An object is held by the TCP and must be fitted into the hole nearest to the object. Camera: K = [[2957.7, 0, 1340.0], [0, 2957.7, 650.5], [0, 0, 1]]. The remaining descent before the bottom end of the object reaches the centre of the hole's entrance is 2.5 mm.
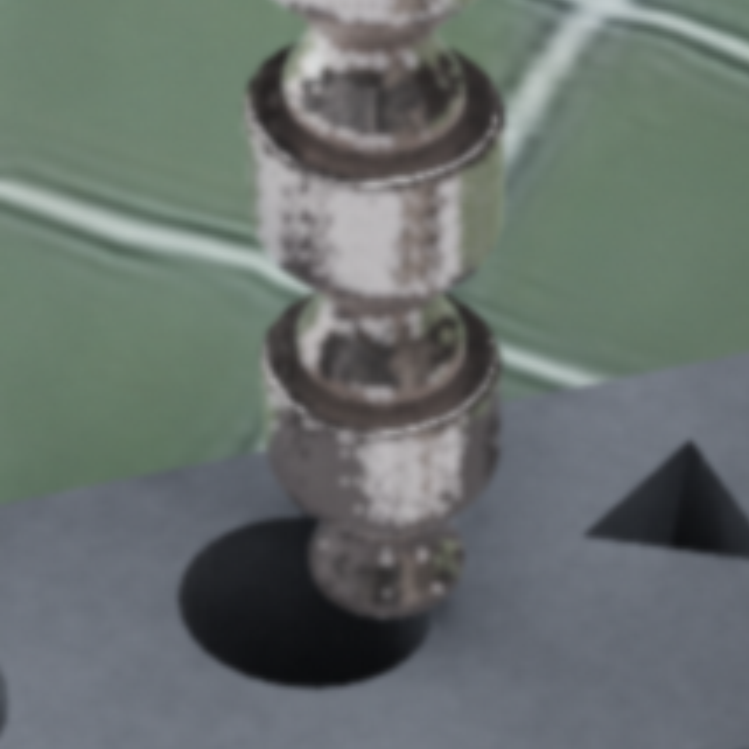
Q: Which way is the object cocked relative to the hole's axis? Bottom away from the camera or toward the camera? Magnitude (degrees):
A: 3 deg away
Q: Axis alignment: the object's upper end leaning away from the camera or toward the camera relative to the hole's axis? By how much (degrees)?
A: 3 deg toward
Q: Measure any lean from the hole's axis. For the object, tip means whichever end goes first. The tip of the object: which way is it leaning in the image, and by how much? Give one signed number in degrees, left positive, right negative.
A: -5°
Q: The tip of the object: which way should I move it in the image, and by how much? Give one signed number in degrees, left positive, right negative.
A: 5°
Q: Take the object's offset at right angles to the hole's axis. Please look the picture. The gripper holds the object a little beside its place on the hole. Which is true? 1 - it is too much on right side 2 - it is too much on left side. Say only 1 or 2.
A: 1
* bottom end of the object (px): [387, 567]
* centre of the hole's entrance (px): [308, 600]
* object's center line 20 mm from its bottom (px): [380, 289]
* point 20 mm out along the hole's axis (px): [328, 312]
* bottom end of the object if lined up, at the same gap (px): [310, 567]
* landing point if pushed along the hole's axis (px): [384, 600]
